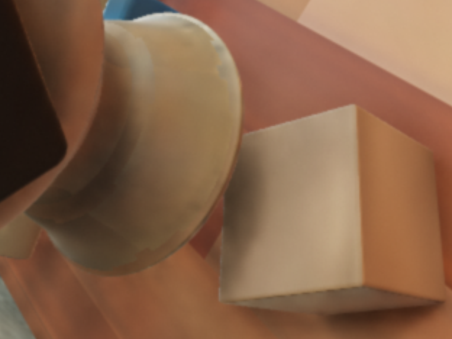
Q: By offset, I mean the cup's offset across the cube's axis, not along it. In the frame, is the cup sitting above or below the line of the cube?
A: Above

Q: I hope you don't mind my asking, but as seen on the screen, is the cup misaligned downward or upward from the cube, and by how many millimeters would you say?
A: Upward, 1.9 mm

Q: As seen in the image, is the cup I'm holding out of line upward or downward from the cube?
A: upward

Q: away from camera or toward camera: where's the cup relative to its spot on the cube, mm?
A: away from camera, 15.3 mm

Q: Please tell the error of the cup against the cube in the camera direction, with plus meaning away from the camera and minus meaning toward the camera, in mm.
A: +15.3 mm

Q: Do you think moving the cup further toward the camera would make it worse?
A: No

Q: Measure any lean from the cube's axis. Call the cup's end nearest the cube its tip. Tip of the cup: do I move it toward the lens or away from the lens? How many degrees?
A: Toward the lens, 5°
